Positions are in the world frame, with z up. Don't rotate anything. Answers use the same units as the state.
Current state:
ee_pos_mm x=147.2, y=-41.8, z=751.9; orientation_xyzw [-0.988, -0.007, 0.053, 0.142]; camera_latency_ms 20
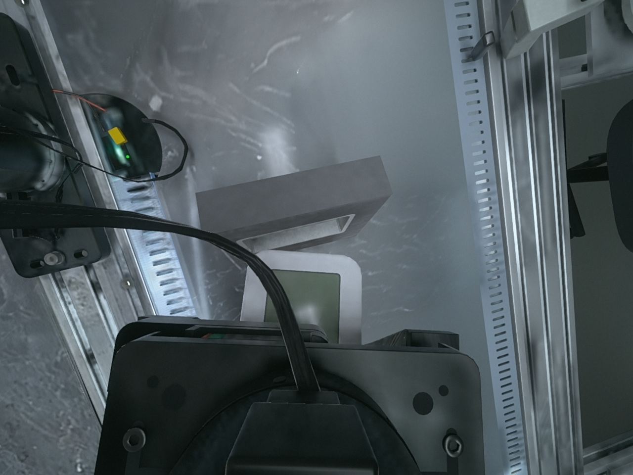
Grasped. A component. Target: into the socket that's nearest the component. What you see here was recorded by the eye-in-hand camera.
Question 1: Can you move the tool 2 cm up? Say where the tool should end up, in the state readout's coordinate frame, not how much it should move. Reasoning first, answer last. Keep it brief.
Now at x=147.2, y=-41.8, z=751.9
Move by x=0.0, y=0.0, z=20.0
x: 147.2 + 0.0 = 147.2
y: -41.8 + 0.0 = -41.8
z: 751.9 + 20.0 = 771.9
Answer: x=147.2, y=-41.8, z=771.9
